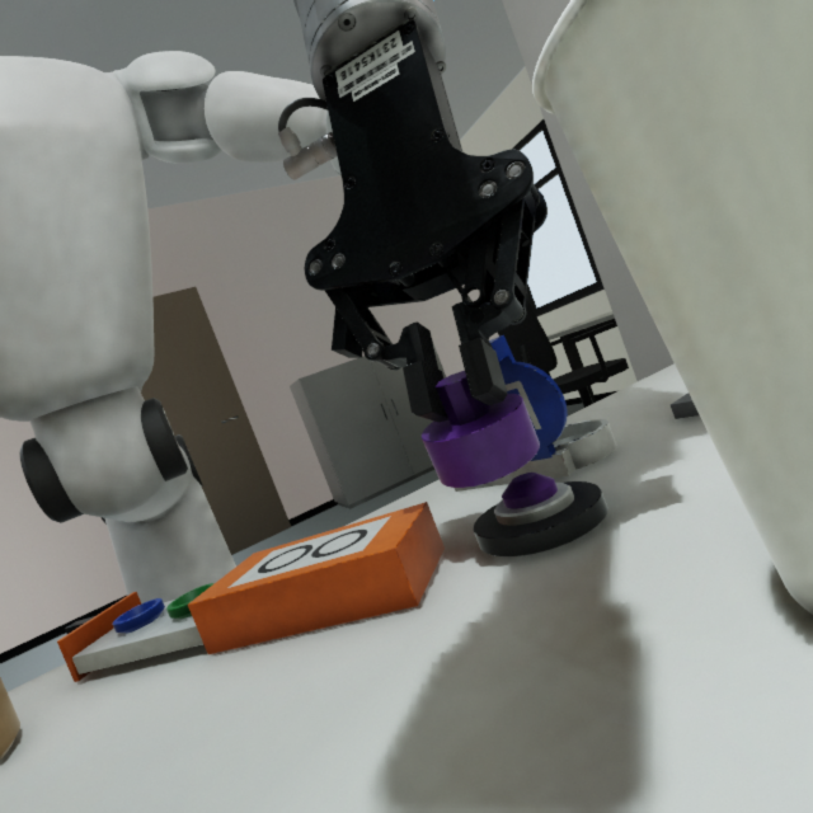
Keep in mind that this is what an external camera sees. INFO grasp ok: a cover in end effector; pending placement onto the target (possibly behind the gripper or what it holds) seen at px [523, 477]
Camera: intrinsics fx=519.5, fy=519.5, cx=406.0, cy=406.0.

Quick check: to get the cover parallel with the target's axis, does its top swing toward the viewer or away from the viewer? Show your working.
If it were straight, the cover would be seen about 78° from end-on
It's seen about 69° from end-on
Its top leans 78 - 69 = 9° toward the viewer, so its bottom points away from the viewer
So: away

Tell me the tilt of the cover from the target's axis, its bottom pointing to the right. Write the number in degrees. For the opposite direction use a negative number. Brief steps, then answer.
Bottom at [488, 460]
30 mm back along its center line: [458, 385]
If it were straight, that would be at [459, 382]
The difference has a component of 2.0 px to the left
At about 2.85 px/mm, that's 2.0 / 2.85 = 0.7 mm
Its top leans asin(0.7 / 30) = 1° that way, so its bottom points to the right
So: 1

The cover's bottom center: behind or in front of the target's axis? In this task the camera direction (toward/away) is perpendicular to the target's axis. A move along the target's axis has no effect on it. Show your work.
Bottom at [488, 460], target at [523, 477]
Gap along the axis ≈ 10.5 mm
Pushed straight on, it lands at [498, 487]
Its miss has a component of 2.0 px toward the viewer
Scale that way ≈ 0.71 px/mm
Offset = 2.0 / 0.71 = 2.8 mm
So: in front

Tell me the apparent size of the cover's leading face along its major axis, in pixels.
106

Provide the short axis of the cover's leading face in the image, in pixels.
38

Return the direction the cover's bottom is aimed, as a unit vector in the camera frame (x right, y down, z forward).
[0.39, 0.90, 0.21]

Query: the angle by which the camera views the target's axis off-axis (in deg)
76

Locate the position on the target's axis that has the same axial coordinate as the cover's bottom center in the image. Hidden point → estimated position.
[513, 450]

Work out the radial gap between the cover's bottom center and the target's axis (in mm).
10.1
